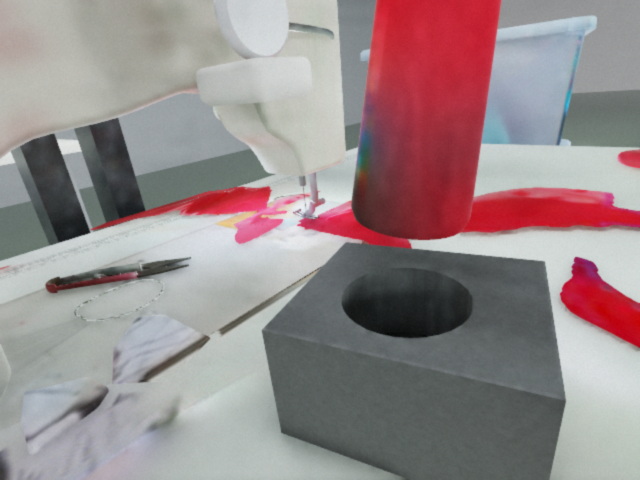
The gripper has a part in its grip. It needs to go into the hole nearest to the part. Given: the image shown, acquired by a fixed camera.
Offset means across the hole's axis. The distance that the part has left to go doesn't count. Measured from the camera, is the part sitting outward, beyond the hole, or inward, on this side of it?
Outward

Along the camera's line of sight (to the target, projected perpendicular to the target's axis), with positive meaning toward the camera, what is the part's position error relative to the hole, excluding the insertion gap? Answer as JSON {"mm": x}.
{"mm": -23.1}

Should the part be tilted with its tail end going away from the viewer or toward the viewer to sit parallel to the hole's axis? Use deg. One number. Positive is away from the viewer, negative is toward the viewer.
1

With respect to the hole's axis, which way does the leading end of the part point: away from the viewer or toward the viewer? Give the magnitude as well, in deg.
1° away

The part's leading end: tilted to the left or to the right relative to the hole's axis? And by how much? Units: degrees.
7° left

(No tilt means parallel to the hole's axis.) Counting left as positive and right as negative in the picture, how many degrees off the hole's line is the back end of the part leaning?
-7°

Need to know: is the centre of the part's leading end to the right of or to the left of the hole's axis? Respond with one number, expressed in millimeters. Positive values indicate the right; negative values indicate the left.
1.4

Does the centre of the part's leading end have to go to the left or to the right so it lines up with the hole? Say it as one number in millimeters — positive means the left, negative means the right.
1.4

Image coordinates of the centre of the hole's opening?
(405, 297)

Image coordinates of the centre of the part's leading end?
(407, 217)

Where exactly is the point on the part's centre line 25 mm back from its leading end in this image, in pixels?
(415, 156)

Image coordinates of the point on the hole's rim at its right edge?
(473, 299)

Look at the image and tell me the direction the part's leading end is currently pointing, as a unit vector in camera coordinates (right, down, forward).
[-0.02, 0.90, 0.43]

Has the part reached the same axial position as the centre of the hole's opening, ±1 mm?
No

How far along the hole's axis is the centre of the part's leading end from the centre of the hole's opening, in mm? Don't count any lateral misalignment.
24.2 mm

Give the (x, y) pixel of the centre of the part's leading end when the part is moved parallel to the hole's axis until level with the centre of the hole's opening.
(408, 269)
